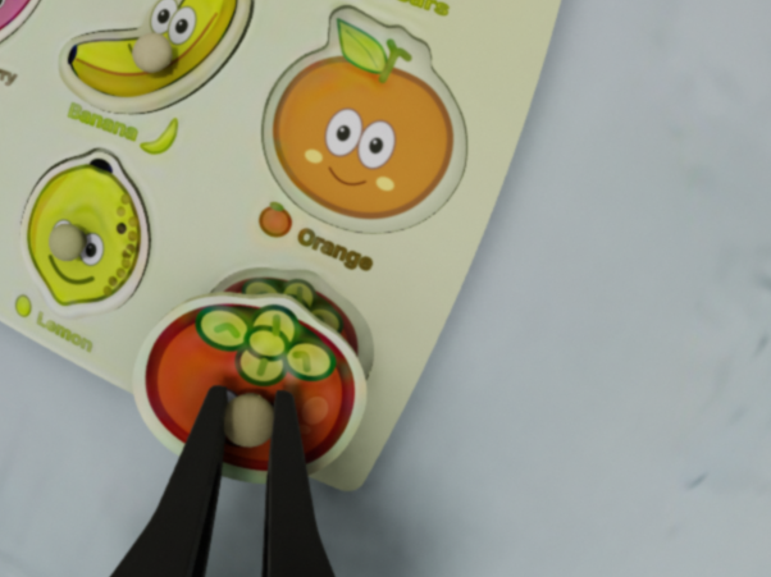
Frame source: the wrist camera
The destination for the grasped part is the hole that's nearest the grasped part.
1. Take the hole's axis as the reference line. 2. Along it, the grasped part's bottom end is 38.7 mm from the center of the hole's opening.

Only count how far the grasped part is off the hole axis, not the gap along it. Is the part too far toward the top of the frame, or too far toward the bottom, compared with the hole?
Too far toward the top
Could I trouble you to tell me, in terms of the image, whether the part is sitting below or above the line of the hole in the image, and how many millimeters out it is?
Above, 2 mm
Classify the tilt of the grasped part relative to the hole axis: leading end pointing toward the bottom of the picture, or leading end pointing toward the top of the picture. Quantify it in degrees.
Up, 2°
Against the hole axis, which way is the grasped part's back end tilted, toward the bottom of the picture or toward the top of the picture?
Down
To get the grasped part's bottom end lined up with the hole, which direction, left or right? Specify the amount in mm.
0 mm
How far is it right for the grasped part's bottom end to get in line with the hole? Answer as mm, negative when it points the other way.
0
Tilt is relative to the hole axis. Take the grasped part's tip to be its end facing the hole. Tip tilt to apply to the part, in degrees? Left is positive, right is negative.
-10°
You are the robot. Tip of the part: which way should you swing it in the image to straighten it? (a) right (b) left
a
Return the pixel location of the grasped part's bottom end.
[249, 387]
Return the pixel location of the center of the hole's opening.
[281, 348]
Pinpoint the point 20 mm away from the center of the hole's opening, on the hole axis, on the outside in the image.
[266, 370]
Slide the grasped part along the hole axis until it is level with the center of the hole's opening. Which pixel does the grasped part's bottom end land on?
[281, 342]
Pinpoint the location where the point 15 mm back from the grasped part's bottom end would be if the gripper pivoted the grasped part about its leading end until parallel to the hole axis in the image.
[231, 412]
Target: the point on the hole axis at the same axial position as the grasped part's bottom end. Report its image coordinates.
[249, 396]
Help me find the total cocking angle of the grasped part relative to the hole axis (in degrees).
11°
